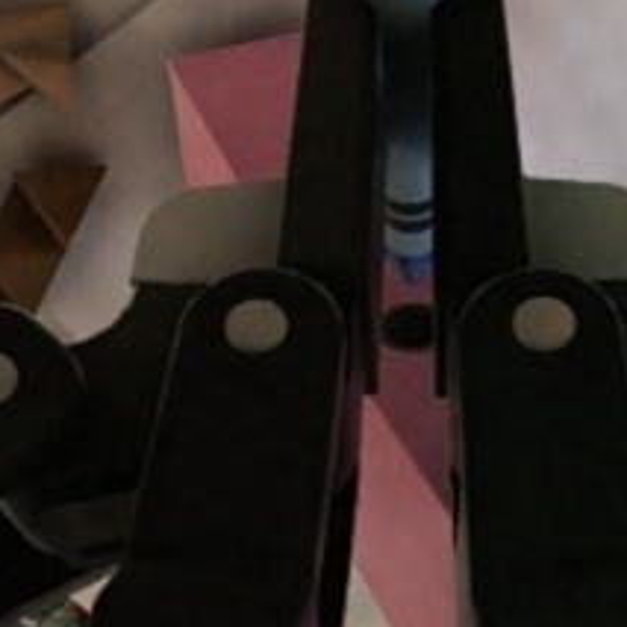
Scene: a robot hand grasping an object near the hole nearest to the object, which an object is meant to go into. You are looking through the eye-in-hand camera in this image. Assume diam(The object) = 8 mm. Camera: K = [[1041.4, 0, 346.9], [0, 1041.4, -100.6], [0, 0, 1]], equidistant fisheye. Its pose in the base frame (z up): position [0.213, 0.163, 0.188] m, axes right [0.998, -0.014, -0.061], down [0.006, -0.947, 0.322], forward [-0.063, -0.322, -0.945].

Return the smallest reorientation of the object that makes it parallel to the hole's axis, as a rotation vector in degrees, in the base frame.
[-21, -1, 0]
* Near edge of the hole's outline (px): [414, 347]
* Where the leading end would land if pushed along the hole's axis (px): [414, 327]
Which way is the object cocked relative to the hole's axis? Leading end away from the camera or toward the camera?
Away
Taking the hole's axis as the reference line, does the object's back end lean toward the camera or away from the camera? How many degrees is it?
Toward, 21 degrees
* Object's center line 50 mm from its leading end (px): [406, 38]
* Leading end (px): [413, 278]
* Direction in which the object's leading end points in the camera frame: [0.06, 0.77, 0.64]
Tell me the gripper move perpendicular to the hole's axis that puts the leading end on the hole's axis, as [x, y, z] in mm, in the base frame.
[-0.2, 0.0, -0.2]
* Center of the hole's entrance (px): [413, 326]
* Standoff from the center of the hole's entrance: 9.4 mm
